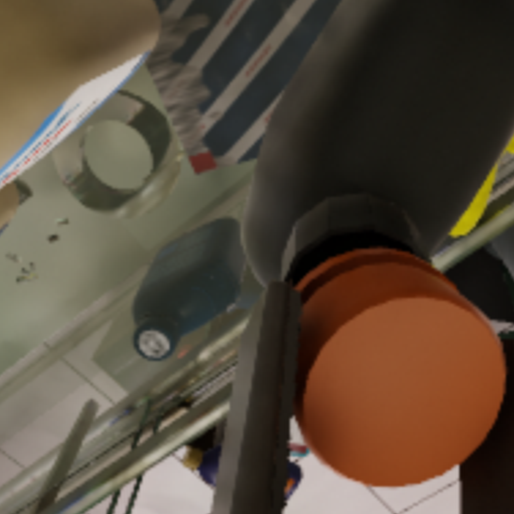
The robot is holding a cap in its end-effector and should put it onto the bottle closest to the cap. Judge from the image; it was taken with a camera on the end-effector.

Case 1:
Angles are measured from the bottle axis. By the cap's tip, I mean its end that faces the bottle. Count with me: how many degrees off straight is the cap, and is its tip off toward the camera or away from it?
7 degrees, away from the camera.
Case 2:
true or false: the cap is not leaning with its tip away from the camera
false
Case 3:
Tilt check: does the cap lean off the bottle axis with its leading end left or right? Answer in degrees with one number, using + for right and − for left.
-11
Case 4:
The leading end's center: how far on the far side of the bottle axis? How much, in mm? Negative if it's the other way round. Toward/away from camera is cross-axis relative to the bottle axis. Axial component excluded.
3
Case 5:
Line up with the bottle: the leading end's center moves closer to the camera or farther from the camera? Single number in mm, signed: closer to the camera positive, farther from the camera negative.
3
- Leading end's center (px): (370, 346)
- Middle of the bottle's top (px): (359, 301)
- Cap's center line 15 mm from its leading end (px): (388, 371)
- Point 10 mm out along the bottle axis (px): (362, 320)
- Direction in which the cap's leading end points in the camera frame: [-0.22, -0.40, 0.89]
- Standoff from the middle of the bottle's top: 17 mm
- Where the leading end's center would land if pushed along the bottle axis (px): (365, 313)
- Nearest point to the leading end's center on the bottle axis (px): (364, 334)
